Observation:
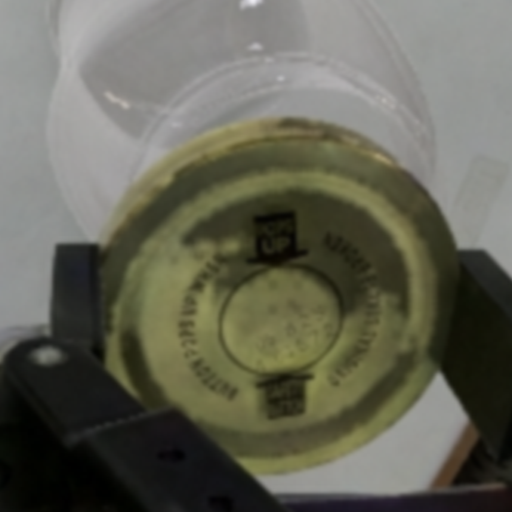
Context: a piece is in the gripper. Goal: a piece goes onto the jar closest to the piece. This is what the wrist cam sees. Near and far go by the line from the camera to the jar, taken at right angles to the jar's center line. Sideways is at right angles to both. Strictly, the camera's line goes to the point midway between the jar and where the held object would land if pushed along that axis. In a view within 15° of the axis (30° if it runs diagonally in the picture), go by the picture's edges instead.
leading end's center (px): (269, 294)
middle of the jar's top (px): (295, 235)
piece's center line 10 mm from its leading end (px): (280, 320)
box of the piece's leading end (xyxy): [84, 116, 442, 445]
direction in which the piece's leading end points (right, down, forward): [0.03, -0.27, 0.96]
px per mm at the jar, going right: 5.5
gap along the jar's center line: 6 mm
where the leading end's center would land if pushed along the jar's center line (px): (262, 277)
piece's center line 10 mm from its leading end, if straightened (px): (281, 323)
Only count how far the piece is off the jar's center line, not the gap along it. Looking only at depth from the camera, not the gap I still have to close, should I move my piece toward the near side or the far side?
Toward the near side.
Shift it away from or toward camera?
Toward
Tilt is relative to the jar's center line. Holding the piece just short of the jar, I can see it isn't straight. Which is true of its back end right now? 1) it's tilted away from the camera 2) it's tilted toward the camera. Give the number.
2
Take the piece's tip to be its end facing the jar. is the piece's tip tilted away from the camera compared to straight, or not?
yes
